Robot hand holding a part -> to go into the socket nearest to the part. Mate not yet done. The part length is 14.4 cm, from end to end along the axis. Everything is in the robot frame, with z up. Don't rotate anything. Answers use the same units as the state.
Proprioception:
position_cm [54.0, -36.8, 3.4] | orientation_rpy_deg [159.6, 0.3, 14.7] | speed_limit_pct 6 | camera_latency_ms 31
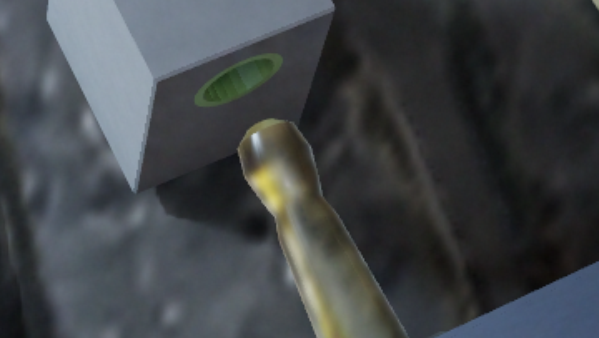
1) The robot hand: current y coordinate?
-36.8
